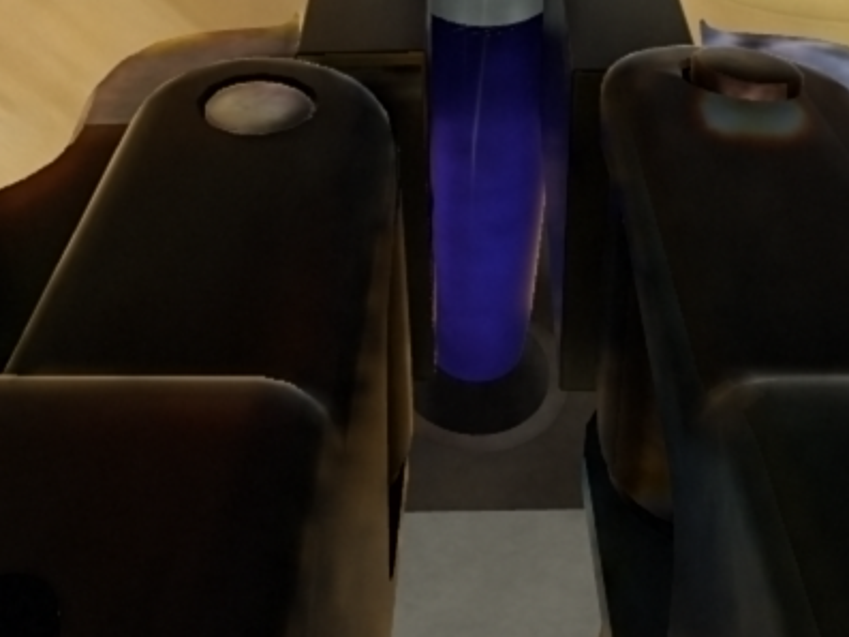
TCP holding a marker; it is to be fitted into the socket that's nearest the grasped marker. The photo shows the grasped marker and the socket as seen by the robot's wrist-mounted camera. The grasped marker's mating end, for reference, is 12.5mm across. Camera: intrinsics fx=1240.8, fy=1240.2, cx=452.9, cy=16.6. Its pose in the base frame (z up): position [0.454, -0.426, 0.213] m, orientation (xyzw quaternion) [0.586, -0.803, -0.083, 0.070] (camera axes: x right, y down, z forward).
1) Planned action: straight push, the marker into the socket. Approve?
Not yet. Tilt the marker's rear end 4° right, pivoting on its leading end. Then guide it straight in.
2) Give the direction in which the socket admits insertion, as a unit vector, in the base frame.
[-0.85, 0.34, -0.39]
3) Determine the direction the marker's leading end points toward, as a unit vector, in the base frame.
[-0.88, 0.28, -0.39]
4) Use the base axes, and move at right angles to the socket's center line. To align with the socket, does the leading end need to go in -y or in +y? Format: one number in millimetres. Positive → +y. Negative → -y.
0
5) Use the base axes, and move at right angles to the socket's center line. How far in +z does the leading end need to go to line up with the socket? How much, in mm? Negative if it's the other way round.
1
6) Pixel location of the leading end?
(476, 343)
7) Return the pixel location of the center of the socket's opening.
(472, 368)
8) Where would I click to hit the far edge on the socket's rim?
(480, 309)
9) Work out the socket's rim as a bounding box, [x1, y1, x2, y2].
[395, 308, 550, 435]
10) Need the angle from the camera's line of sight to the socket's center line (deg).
39°
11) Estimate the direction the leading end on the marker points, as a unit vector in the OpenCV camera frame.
[0.00, 0.81, 0.58]
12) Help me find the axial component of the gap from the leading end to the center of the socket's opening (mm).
3 mm
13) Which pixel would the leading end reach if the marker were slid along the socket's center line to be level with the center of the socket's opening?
(473, 363)
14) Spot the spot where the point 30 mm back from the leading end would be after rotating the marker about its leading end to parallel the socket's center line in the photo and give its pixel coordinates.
(505, 115)
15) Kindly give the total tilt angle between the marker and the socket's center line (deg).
4°
